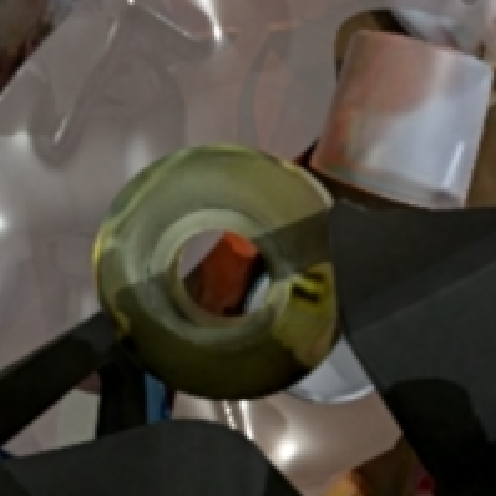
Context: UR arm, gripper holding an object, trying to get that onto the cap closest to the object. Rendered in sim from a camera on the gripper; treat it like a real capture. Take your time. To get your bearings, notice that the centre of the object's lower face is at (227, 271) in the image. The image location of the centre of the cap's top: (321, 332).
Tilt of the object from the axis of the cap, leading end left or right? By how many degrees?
left, 7 degrees
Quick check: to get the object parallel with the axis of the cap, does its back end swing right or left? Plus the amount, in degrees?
left, 7 degrees
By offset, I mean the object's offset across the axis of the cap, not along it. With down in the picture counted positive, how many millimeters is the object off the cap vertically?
-21.4 mm
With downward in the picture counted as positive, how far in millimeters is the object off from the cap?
-21.4 mm
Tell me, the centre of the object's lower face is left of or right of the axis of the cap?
left
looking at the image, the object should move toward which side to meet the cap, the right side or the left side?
the right side
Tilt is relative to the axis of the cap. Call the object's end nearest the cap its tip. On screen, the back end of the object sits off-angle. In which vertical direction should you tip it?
Down
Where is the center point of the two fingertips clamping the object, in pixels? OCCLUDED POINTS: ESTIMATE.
(229, 282)
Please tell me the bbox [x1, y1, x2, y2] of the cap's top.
[240, 254, 405, 403]
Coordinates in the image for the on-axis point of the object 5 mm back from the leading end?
(222, 275)
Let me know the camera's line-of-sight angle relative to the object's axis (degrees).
18 degrees
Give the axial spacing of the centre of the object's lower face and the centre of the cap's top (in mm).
20.0 mm
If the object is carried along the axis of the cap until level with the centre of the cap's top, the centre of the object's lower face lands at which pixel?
(253, 249)
